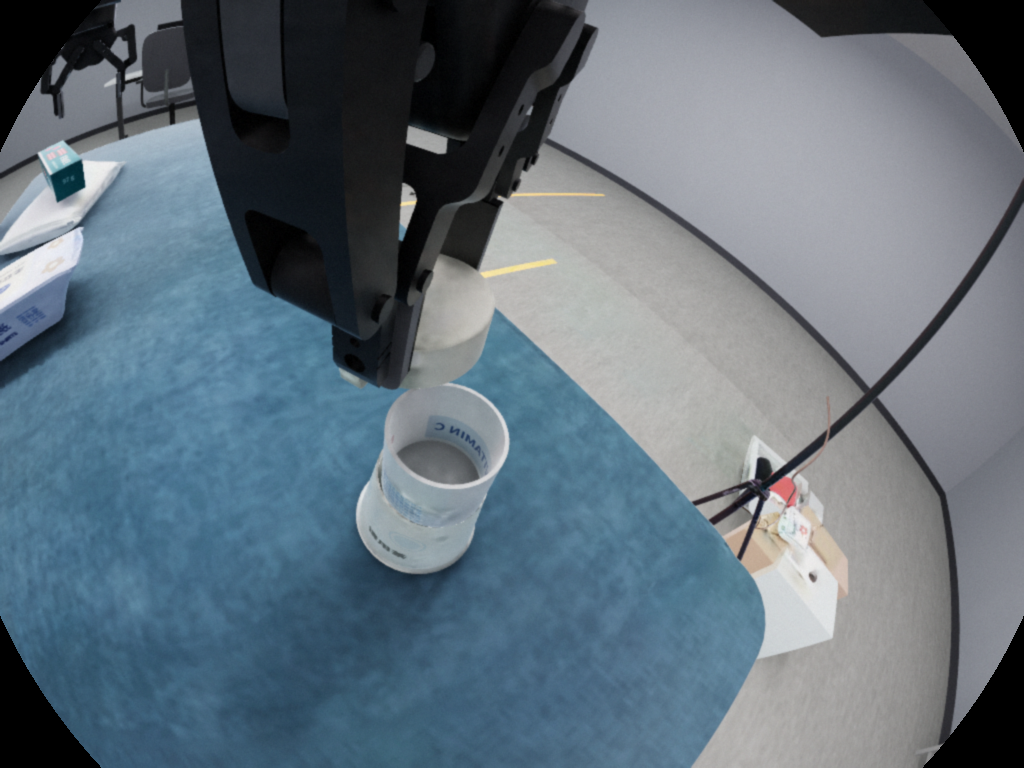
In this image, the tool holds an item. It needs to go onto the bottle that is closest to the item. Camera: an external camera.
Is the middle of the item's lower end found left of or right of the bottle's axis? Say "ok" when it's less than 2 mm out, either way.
left

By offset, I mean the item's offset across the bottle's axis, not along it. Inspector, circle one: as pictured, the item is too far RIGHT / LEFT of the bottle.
Left

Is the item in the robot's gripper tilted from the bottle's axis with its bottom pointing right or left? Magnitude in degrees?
right, 5°

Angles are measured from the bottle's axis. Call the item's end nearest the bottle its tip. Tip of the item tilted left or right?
Right

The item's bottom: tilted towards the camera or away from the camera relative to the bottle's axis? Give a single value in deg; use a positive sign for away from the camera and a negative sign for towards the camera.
+2

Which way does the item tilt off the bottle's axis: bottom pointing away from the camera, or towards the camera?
away

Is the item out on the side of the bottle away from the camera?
Yes

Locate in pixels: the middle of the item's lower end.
x=413, y=332

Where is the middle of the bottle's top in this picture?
x=448, y=430

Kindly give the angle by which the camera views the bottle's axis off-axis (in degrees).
34°

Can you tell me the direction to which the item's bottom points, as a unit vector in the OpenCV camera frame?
[-0.21, 0.63, 0.75]

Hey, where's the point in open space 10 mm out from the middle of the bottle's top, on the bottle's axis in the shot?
x=452, y=415

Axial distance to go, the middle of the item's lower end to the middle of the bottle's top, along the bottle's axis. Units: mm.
24.6 mm

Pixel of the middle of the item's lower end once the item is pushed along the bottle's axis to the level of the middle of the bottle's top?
x=406, y=376
